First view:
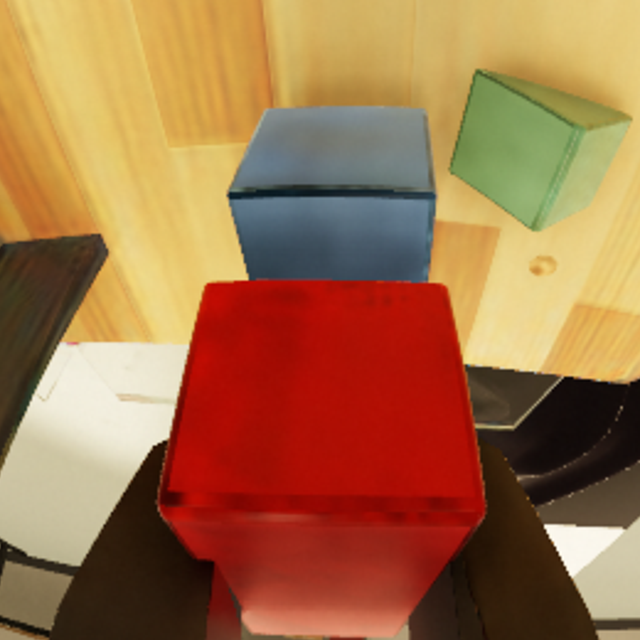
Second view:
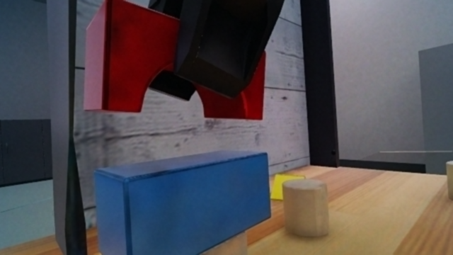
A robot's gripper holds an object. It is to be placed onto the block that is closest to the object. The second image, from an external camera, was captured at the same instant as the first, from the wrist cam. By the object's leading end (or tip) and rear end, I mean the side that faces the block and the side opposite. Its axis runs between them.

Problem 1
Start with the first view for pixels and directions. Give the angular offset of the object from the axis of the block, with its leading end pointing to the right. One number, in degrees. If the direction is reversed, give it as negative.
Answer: -5

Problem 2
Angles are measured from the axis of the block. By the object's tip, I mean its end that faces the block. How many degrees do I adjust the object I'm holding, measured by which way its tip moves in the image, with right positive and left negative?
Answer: 5°

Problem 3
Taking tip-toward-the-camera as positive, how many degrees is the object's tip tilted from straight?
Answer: -4 degrees

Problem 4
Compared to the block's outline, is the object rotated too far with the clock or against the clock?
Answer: with

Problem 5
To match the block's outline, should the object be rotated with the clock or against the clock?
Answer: against

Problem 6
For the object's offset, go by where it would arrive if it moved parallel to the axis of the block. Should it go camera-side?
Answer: Yes.

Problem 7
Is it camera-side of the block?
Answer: No.

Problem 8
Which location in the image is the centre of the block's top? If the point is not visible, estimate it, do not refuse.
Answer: (339, 333)

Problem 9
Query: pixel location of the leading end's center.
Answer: (327, 422)

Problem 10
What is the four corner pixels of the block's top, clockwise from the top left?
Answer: (220, 191), (440, 192), (410, 424), (281, 416)

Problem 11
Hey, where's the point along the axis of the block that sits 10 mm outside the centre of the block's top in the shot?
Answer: (333, 379)

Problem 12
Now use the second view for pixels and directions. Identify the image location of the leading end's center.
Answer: (181, 116)

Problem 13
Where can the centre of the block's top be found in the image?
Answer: (190, 159)

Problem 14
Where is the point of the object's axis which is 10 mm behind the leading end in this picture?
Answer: (182, 89)

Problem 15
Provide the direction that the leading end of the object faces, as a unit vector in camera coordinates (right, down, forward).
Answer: [-0.05, 1.00, 0.02]

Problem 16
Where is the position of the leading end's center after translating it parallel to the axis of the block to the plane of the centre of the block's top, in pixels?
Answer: (184, 160)

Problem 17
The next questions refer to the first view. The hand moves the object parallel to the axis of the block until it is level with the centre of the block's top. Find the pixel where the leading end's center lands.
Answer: (336, 342)
